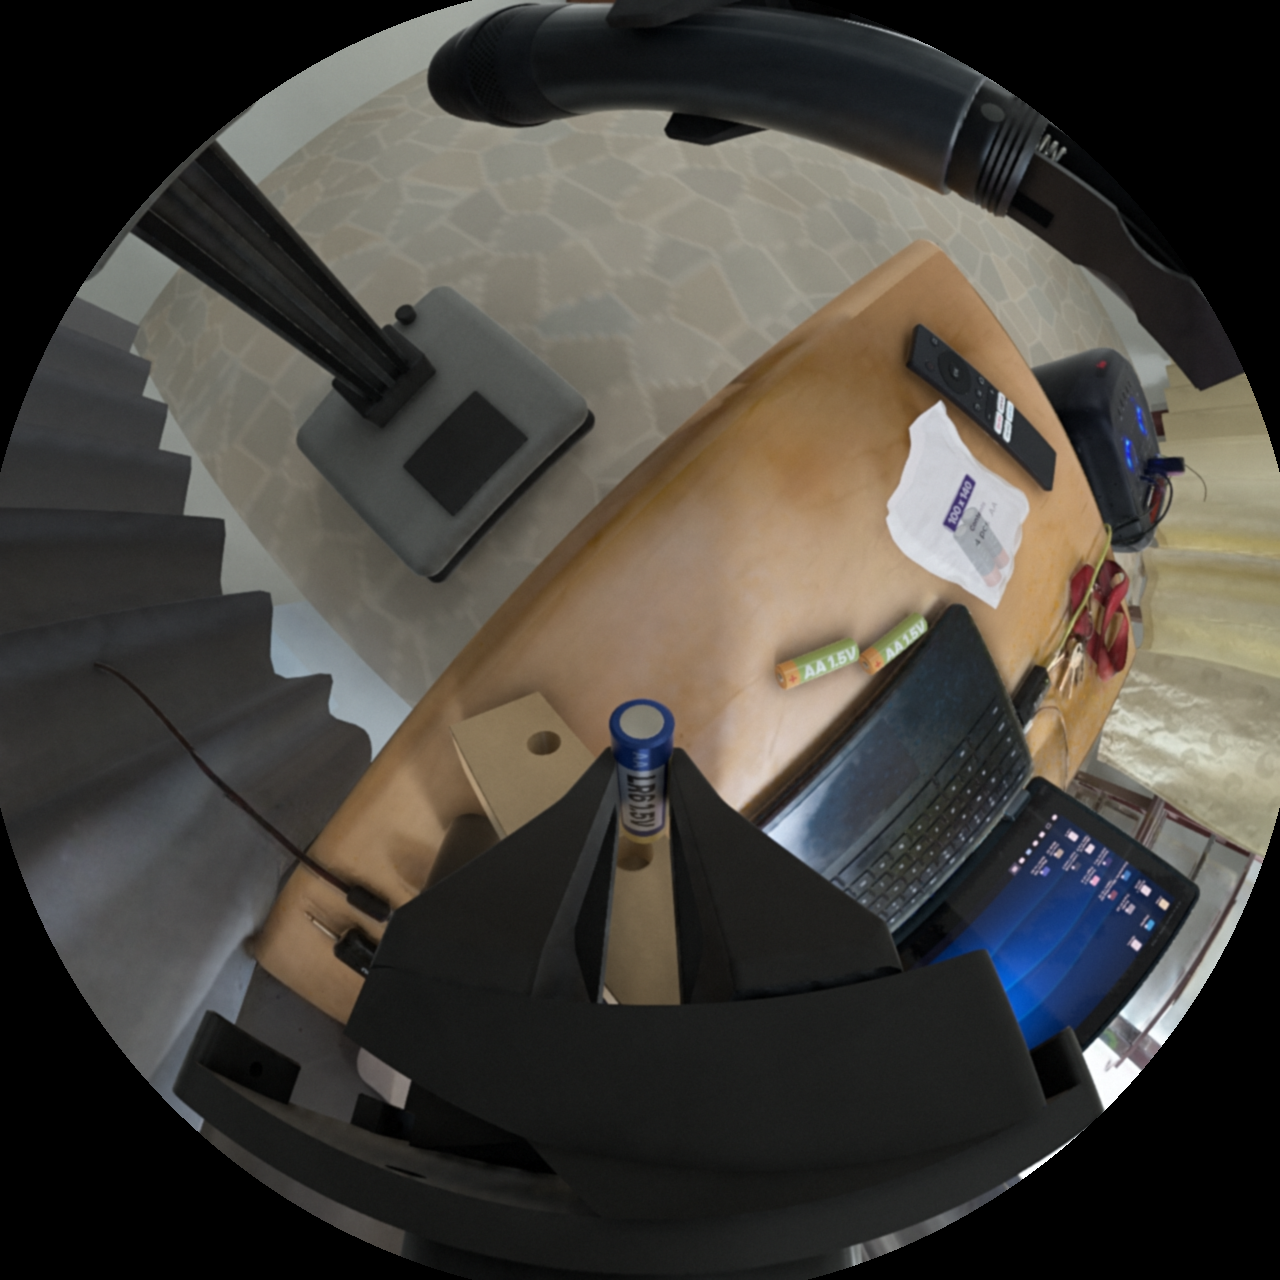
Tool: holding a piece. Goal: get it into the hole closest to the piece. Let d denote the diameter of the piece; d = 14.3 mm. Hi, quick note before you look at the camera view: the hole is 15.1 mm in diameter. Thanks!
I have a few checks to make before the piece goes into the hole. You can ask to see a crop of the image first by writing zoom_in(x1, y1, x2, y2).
zoom_in(510, 680, 810, 980)
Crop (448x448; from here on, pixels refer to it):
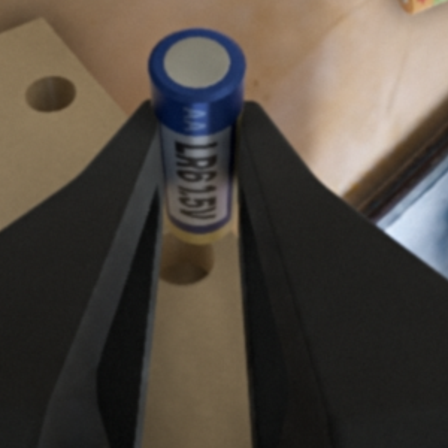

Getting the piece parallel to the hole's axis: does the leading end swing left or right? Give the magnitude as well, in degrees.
left, 0.8°

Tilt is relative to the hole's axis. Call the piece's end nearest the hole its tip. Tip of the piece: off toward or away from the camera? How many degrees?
Away, 8.9°

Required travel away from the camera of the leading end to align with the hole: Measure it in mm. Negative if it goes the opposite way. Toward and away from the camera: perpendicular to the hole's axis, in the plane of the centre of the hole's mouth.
2

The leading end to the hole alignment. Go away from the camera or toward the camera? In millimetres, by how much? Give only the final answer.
away, 2 mm
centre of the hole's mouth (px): [182, 257]
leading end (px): [200, 215]
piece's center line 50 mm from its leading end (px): [196, 62]
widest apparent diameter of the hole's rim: 67 px
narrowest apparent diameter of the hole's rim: 55 px
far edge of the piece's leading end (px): [199, 184]
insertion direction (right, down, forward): [0.01, 0.85, 0.53]
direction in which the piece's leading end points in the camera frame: [0.02, 0.76, 0.65]
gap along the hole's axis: 20 mm
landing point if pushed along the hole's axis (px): [200, 264]
